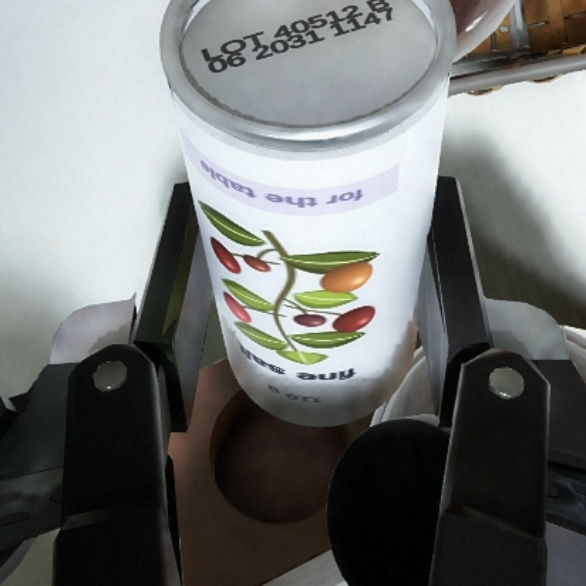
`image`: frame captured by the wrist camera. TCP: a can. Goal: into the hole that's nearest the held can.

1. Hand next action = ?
Shift the can 0.012 m left and 0.014 m farther from the camera. Then slide it straight in.
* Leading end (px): (320,329)
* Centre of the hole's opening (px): (280,445)
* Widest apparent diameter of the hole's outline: 149 px
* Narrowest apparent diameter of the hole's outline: 140 px
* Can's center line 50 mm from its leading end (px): (314,192)
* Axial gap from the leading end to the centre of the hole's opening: 0.101 m
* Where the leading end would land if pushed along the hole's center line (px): (322,490)
